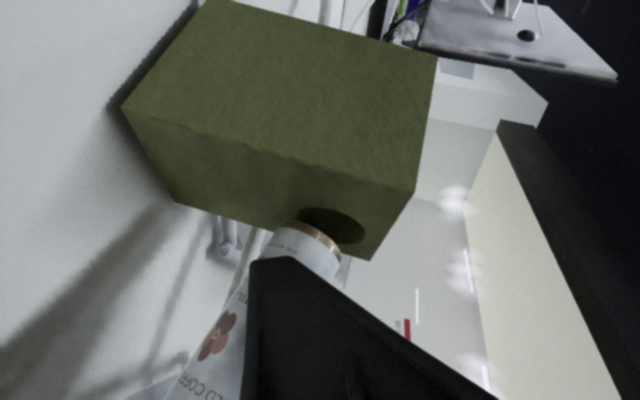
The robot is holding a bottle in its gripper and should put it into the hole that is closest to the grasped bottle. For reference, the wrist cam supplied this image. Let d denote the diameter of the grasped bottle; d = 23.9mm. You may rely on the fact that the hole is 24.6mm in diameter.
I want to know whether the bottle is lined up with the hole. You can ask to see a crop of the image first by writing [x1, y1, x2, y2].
[90, 90, 400, 400]
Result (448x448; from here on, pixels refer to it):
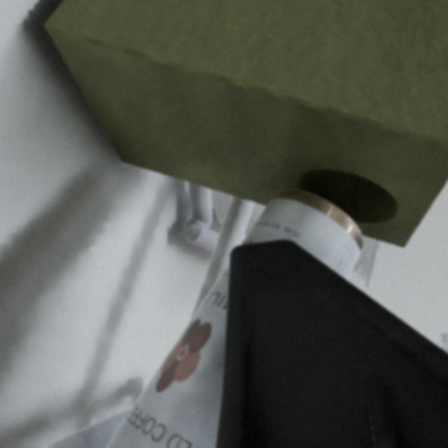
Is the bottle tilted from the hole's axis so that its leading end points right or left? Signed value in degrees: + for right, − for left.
12
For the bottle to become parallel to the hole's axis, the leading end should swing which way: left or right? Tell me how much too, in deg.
Left, 12 degrees
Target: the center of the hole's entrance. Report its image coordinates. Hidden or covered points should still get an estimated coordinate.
(346, 198)
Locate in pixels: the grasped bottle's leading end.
(320, 218)
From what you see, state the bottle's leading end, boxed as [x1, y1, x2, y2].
[277, 185, 366, 247]
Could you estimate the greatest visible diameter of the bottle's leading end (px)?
101 px
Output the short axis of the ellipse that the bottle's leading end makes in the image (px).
39 px
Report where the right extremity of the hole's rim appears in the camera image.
(396, 214)
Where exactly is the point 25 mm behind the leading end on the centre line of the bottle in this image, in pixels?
(263, 314)
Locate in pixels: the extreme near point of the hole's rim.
(355, 174)
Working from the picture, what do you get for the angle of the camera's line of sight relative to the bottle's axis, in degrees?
67 degrees
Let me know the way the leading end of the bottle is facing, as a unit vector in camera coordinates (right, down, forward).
[0.46, -0.74, 0.49]
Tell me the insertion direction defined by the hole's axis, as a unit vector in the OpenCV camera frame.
[0.28, -0.83, 0.49]
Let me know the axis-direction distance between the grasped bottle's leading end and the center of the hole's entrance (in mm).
6 mm
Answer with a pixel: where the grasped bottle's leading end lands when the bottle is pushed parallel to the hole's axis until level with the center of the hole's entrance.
(328, 194)
